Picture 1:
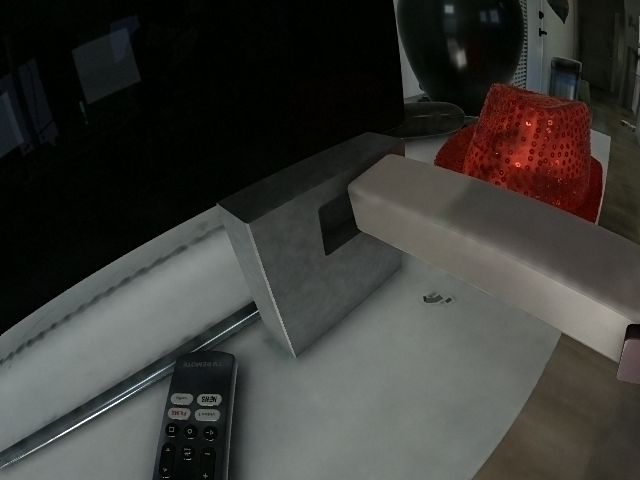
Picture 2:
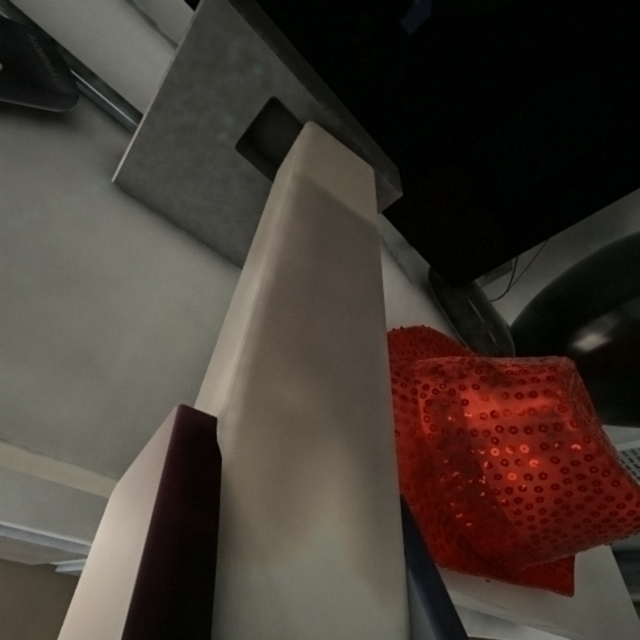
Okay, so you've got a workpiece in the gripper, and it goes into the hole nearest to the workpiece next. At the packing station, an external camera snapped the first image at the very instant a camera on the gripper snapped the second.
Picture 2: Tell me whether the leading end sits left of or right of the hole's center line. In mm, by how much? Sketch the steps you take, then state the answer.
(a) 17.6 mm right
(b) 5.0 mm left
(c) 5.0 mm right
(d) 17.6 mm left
Leading end at [325, 169], hole at [286, 155]
Gap along the axis ≈ 2.3 mm
Pushed straight in, it lands at [326, 166]
Its miss has a component of 41.4 px right
Scale that way ≈ 2.35 px/mm
Offset = 41.4 / 2.35 = 17.6 mm
=> a
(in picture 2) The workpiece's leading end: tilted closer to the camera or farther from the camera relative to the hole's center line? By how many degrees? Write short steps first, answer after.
If it were straight, the workpiece would be seen about 25° from end-on
It's seen about 24° from end-on
Its tail end leans 25 - 24 = 1° closer to the camera, so its leading end points farther from the camera
=> 1 degree farther
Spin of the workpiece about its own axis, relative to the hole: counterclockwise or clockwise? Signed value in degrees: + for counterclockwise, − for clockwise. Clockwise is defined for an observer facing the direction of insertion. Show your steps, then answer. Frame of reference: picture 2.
Across its leading end, its midline runs from [294, 146] to [355, 190]
Matched to the hole, that would run from [298, 140] to [351, 194]
So it's rolled about 10° counterclockwise
=> +10
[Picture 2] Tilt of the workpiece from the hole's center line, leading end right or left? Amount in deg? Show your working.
Leading end at [325, 169]
50 mm back along its center line: [315, 234]
If it were straight, that would be at [316, 237]
The difference has a component of 2.4 px left
At about 3.02 px/mm, that's 2.4 / 3.02 = 0.8 mm
Its tail end leans asin(0.8 / 50) = 1° that way, so its leading end points right
=> 1 degree right
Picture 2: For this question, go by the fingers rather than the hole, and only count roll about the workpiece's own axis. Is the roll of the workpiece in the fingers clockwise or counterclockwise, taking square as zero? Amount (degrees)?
5 degrees counterclockwise
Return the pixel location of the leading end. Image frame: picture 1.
[372, 189]
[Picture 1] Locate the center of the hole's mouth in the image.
[348, 216]
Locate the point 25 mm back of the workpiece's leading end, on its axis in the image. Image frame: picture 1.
[414, 205]
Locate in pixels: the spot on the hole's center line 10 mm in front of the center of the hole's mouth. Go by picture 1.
[364, 223]
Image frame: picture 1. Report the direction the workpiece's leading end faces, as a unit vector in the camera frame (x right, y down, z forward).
[-0.65, -0.38, 0.66]
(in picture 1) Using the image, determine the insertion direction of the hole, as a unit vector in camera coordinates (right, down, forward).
[-0.67, -0.38, 0.64]
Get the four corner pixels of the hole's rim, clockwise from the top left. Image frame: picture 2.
[273, 93], [339, 162], [297, 204], [233, 147]
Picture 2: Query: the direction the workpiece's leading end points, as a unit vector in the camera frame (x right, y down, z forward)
[0.08, -0.73, 0.67]
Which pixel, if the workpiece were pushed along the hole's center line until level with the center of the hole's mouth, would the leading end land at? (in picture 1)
[368, 188]
